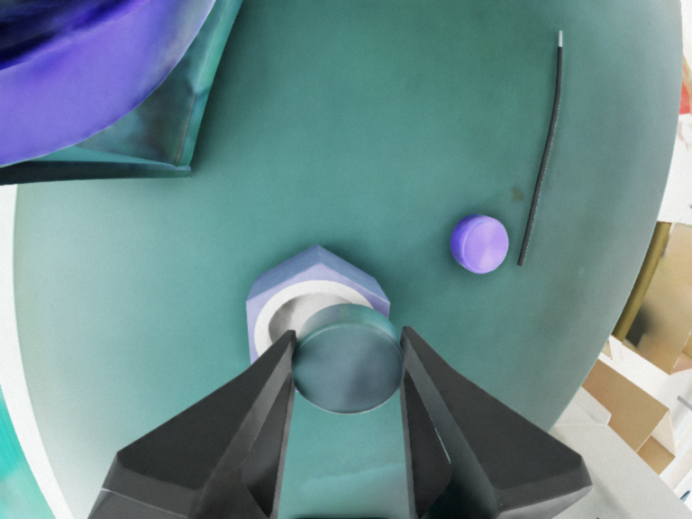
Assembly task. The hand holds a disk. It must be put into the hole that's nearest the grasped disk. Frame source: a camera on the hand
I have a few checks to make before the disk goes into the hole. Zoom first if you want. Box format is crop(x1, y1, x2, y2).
crop(190, 170, 480, 460)
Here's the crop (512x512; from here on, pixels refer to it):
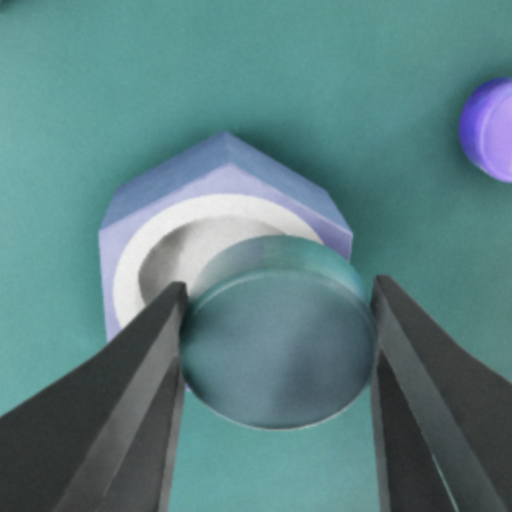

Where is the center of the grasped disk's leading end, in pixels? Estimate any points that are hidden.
(277, 316)

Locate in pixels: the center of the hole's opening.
(225, 299)

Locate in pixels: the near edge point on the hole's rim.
(210, 216)

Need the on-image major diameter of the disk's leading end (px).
182 px

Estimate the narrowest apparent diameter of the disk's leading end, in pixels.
152 px

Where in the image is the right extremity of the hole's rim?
(315, 284)

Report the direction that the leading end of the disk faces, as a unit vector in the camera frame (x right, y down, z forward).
[0.00, -0.28, 0.96]

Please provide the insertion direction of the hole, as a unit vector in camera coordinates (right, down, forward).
[-0.12, -0.28, 0.95]

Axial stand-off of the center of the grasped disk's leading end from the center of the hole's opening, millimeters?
5.5 mm

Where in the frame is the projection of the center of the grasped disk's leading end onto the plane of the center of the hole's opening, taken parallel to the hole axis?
(274, 303)

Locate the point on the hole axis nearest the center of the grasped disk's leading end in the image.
(227, 312)

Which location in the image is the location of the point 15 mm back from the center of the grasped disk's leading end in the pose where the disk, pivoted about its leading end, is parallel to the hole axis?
(288, 358)

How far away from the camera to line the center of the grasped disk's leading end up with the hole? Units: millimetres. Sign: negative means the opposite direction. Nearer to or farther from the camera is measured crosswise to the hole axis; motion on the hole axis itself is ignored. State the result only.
-3.0

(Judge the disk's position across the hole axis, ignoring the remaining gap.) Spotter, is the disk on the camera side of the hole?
No

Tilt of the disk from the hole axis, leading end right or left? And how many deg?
Right, 7°

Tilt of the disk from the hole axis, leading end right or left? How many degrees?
Right, 7°
